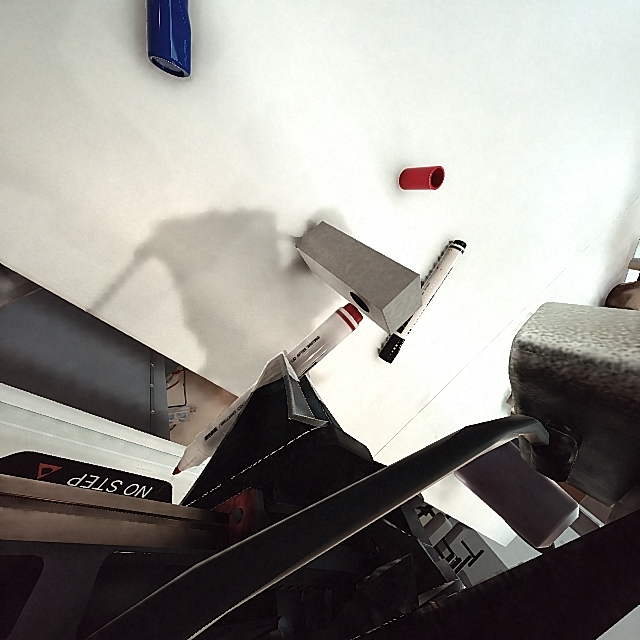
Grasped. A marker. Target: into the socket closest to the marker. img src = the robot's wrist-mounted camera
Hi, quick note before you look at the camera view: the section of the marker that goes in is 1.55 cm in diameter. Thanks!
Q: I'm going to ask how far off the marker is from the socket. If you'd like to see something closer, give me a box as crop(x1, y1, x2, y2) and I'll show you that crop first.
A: crop(280, 280, 400, 400)
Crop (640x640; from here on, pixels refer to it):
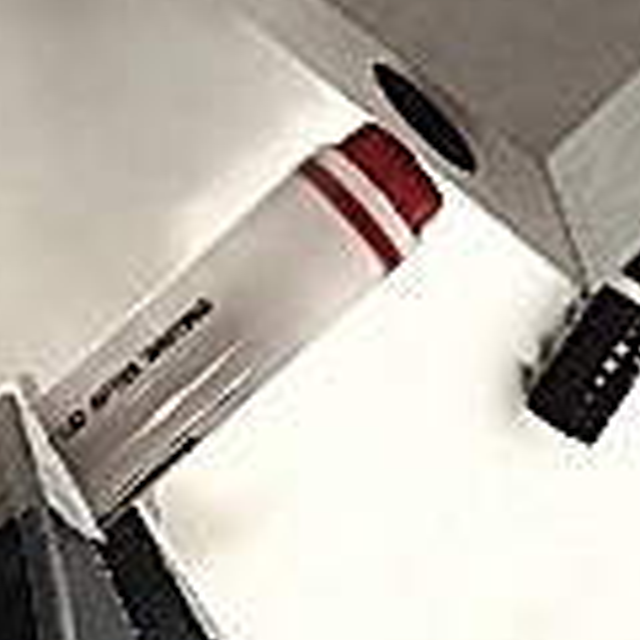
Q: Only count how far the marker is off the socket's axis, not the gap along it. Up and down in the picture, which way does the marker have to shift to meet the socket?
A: Up
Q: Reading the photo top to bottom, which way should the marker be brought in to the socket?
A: Toward the top
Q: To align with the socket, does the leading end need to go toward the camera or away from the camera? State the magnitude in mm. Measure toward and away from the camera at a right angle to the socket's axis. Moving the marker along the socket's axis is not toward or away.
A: Can't tell exactly from this view: probably between 3.0 mm toward and 9.0 mm away. I'd look again from closer, or from another side.
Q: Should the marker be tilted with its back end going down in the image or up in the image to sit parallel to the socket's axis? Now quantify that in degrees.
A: Down, 1°
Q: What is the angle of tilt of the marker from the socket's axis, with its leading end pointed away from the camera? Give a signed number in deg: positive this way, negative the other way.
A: -1
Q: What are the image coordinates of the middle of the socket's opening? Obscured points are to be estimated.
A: (423, 118)
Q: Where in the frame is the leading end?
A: (409, 163)
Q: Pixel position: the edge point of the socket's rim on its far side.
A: (413, 129)
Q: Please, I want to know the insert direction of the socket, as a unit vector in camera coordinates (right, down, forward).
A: [0.73, -0.68, 0.05]
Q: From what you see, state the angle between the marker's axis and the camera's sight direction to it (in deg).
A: 80°
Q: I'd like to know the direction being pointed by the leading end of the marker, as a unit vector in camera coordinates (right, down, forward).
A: [0.75, -0.66, 0.04]
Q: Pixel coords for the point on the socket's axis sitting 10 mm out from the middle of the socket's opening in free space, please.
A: (357, 180)
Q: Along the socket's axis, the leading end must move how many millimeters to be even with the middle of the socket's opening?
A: 5.0 mm
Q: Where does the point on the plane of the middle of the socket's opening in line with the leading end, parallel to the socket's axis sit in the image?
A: (443, 131)
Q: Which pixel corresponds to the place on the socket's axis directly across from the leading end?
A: (390, 149)
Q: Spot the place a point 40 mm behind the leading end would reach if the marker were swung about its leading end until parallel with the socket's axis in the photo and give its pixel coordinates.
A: (134, 419)
